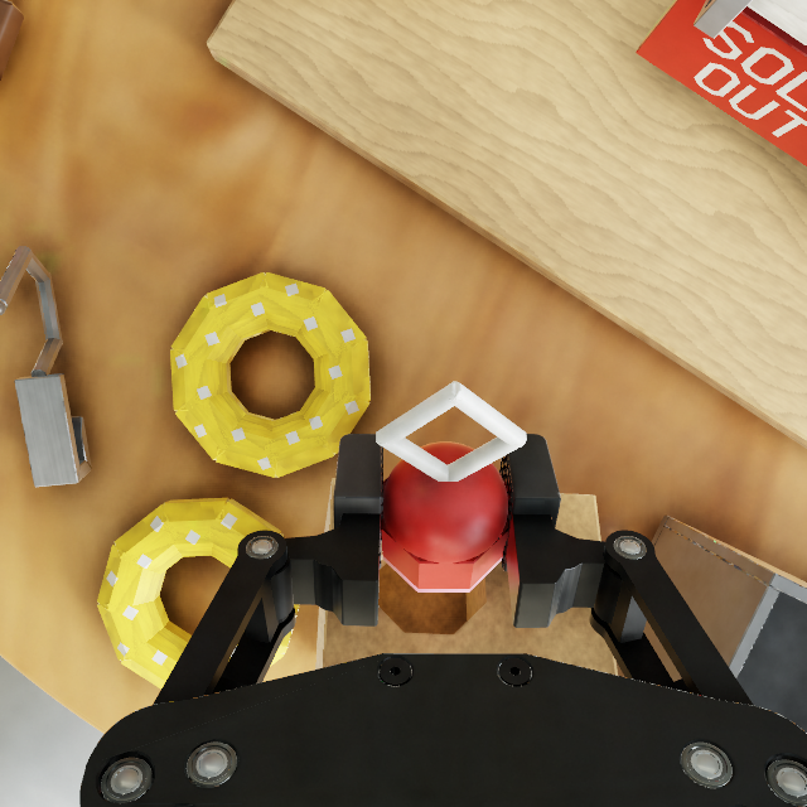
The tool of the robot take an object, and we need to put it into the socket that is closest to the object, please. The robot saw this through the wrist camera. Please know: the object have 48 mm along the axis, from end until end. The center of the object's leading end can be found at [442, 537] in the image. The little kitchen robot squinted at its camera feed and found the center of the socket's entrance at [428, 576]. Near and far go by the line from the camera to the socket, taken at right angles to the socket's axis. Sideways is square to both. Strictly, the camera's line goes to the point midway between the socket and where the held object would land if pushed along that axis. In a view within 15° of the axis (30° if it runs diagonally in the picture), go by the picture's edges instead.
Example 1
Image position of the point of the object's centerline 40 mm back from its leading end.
[452, 419]
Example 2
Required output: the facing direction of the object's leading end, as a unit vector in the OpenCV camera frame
[0.00, 0.56, 0.83]
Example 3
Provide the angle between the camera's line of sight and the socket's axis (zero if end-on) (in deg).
23 degrees
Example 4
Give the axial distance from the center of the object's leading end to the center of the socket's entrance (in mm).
13.6 mm
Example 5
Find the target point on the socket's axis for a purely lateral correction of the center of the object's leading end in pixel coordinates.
[439, 549]
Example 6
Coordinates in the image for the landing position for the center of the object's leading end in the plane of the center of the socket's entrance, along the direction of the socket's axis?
[430, 565]
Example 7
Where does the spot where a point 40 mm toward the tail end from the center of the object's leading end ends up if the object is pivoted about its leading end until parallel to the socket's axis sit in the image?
[487, 428]
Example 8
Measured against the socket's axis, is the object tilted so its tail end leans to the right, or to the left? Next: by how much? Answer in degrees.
left, 8 degrees
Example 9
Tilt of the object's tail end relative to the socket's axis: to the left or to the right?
left
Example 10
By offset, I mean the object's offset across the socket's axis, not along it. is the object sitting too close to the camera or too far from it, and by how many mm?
too far from the camera, 2.4 mm
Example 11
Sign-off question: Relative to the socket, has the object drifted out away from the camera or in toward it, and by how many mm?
Out away from the camera, 2.4 mm
